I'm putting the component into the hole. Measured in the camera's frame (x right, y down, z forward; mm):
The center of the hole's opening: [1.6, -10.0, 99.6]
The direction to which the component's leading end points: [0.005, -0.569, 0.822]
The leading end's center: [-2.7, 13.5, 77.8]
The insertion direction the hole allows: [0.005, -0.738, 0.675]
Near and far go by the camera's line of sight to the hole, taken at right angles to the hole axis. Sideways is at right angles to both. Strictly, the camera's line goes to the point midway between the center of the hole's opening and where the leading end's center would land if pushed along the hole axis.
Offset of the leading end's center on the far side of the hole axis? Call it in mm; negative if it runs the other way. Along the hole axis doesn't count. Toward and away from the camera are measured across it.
0

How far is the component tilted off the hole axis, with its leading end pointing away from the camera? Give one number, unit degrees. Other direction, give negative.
+13

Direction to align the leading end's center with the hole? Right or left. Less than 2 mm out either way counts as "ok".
right
